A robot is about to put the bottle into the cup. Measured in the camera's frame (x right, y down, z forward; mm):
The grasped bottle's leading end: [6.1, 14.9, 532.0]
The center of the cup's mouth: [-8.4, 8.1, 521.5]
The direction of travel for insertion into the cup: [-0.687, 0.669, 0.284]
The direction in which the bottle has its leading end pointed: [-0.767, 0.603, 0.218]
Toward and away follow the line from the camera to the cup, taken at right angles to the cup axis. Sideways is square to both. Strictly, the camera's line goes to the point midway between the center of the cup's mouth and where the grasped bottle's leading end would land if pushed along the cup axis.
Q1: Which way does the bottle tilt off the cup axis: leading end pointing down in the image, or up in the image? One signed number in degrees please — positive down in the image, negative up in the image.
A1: -6
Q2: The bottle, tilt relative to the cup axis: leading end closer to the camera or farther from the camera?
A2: Closer
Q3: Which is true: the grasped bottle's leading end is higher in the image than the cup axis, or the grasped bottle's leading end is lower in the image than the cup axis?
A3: Lower
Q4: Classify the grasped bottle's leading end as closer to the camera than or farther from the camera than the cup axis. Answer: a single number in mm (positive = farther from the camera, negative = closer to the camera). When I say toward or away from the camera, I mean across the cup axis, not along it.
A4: 11.9
